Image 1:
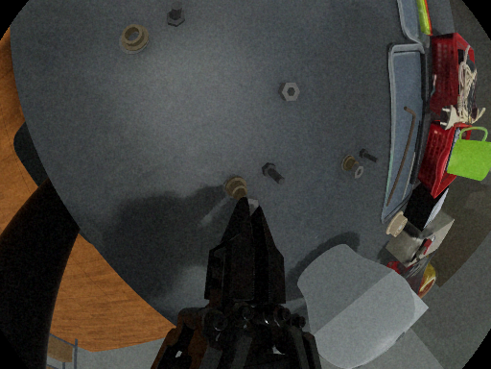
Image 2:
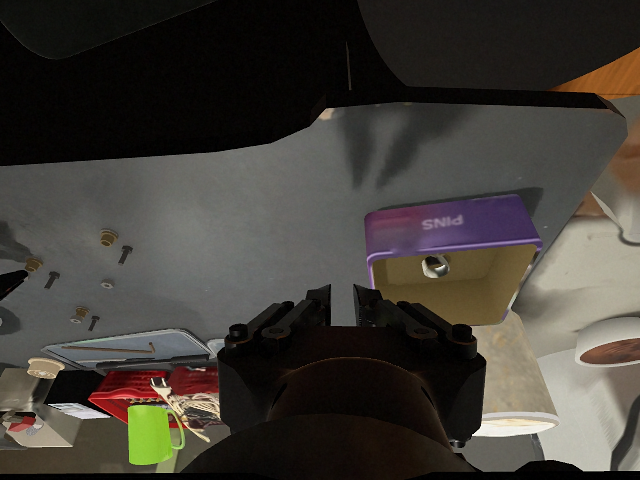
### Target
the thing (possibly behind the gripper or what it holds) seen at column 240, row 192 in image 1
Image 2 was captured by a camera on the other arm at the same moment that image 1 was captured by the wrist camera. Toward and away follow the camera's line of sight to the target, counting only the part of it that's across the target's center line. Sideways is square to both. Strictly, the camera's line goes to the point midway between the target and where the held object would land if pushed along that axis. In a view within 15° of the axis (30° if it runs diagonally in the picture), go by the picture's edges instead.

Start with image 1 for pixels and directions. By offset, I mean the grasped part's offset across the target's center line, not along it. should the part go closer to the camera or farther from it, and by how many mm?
closer to the camera, 7.7 mm
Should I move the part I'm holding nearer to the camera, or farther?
I should move it nearer.
